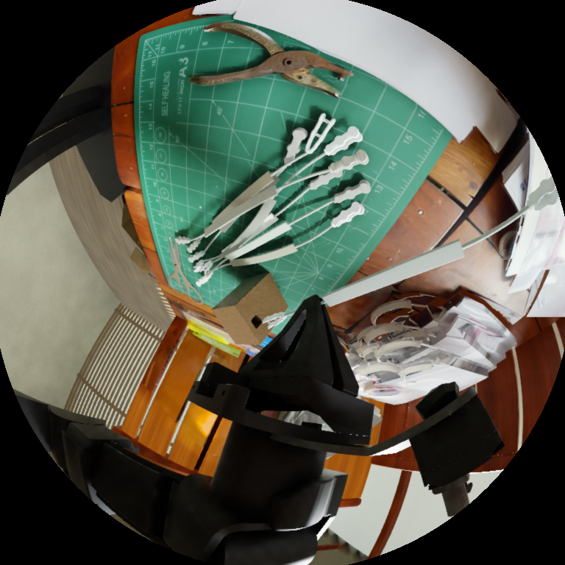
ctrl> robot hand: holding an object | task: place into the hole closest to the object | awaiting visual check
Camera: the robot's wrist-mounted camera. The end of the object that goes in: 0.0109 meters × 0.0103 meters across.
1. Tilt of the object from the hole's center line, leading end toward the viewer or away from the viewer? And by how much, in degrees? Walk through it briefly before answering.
If it were straight, the object would be seen about 46° from end-on
It's seen about 32° from end-on
Its back end leans 46 - 32 = 14° toward the viewer, so its leading end points away from the viewer
=> Away, 14°

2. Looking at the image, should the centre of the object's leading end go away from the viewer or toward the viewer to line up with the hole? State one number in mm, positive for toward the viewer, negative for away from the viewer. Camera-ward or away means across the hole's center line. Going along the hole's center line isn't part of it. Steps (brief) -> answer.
Leading end at (266, 323), hole at (256, 321)
Gap along the axis ≈ 23.9 mm
Pushed straight in, it lands at (251, 324)
Its miss has a component of 5.8 px toward the viewer
Scale that way ≈ 0.65 px/mm
Offset = 5.8 / 0.65 = 8.9 mm
=> -8.9

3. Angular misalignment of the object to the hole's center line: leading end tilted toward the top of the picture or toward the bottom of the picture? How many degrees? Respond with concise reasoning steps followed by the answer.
Leading end at (266, 323)
50 mm back along its center line: (296, 311)
If it were straight, that would be at (308, 318)
The difference has a component of 8.7 px toward the top of the picture
At about 1.17 px/mm, that's 8.7 / 1.17 = 7.4 mm
Its back end leans asin(7.4 / 50) = 9° that way, so its leading end points toward the bottom of the picture
=> Down, 9°

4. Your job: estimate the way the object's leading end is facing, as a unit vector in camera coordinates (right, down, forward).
[-0.56, 0.35, 0.75]
